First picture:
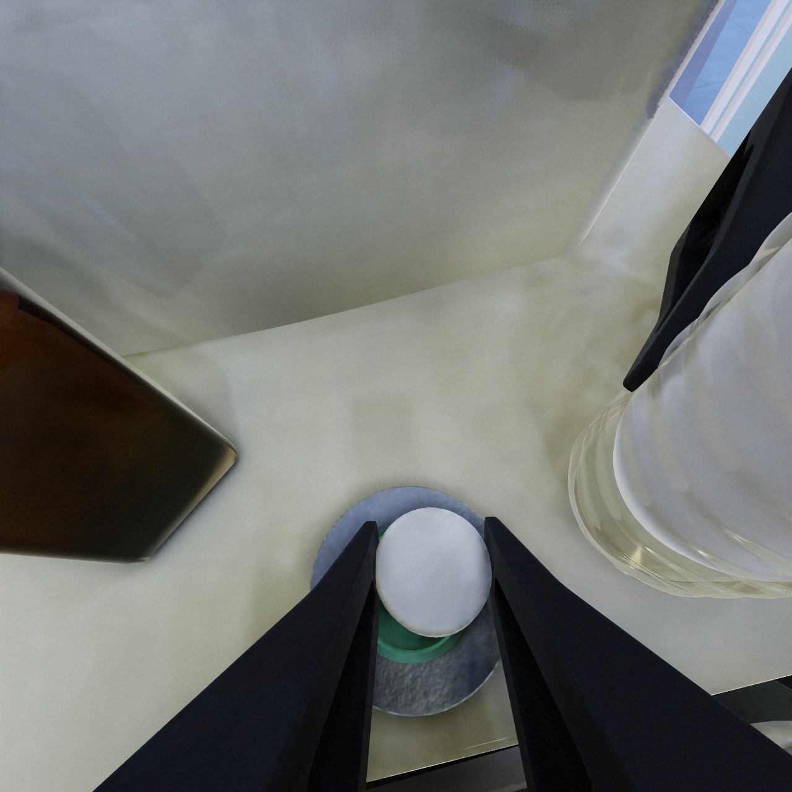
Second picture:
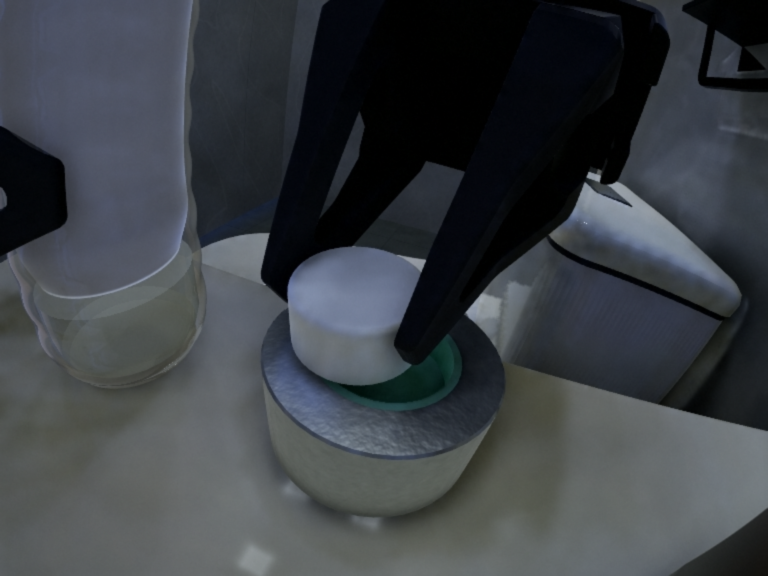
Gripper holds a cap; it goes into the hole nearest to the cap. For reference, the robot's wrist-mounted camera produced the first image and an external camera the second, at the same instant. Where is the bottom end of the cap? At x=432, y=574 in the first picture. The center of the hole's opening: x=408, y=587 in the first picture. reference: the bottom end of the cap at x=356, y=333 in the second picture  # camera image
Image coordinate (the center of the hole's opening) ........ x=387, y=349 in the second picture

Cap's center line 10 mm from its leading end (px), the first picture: x=432, y=568
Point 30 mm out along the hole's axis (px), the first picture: x=400, y=586
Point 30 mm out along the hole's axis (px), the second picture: x=410, y=234
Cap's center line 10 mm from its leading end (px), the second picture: x=358, y=300
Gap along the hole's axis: 3.4 mm
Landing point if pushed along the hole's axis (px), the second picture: x=355, y=344
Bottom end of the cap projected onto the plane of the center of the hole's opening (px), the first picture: x=432, y=574

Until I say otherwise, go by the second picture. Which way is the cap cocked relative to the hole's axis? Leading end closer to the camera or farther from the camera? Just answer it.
Farther

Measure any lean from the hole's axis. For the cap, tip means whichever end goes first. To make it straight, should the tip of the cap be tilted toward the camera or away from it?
The tip should be tilted 6° toward the camera.

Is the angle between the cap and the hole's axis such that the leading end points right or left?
Right

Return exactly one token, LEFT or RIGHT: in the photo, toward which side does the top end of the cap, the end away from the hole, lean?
LEFT

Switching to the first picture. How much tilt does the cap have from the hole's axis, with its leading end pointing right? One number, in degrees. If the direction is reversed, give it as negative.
0

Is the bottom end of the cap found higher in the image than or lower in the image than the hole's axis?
Higher

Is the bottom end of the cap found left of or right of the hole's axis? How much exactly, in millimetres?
7.0 mm right

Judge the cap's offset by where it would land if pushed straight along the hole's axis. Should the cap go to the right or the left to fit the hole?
It should go to the left.
